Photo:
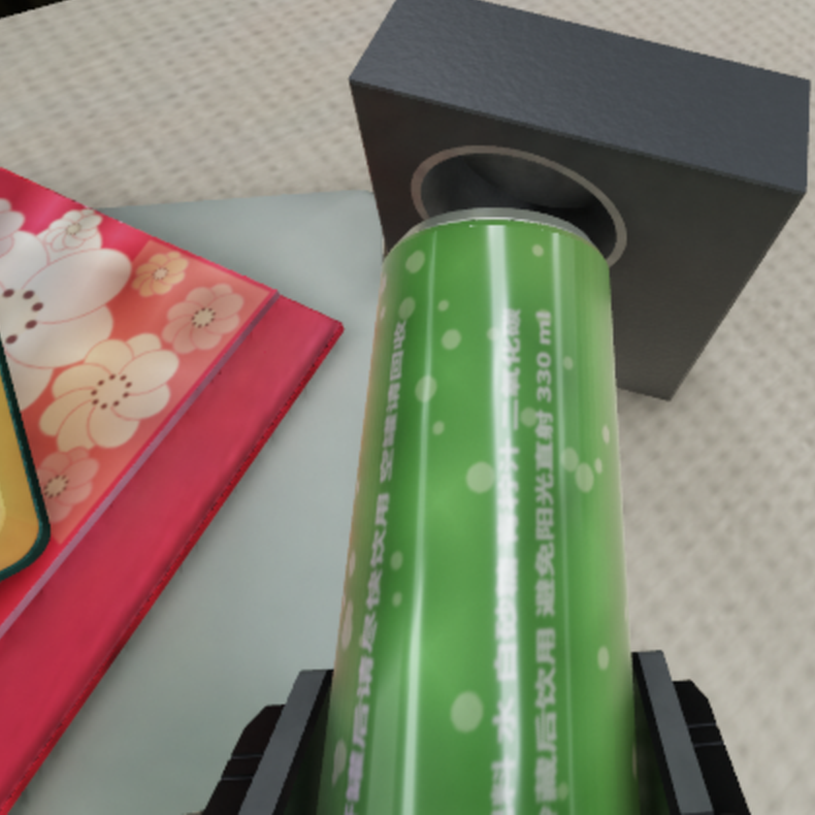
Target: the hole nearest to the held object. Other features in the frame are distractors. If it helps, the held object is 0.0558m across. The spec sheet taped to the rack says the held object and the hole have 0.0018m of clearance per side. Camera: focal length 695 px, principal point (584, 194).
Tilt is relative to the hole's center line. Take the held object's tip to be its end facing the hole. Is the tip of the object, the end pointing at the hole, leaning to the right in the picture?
No
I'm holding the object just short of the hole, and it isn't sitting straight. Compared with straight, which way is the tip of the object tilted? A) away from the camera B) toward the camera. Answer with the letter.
B
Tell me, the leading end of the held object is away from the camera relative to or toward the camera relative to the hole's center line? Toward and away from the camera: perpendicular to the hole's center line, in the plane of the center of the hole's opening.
Toward
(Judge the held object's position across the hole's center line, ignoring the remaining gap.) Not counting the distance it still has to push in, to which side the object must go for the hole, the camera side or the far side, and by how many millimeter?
To the far side, 18.6 mm.
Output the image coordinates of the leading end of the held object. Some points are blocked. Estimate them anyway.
(498, 251)
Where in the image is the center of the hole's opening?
(517, 220)
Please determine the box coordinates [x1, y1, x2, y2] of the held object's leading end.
[399, 204, 594, 288]
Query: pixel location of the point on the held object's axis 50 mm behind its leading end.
(492, 458)
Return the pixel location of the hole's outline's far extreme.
(501, 265)
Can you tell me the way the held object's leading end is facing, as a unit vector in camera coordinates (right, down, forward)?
[-0.03, -0.87, 0.50]
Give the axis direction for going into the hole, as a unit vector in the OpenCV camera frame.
[0.22, -0.78, 0.59]
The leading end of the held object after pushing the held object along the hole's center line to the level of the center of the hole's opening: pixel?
(521, 183)
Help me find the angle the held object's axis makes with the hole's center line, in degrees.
16°
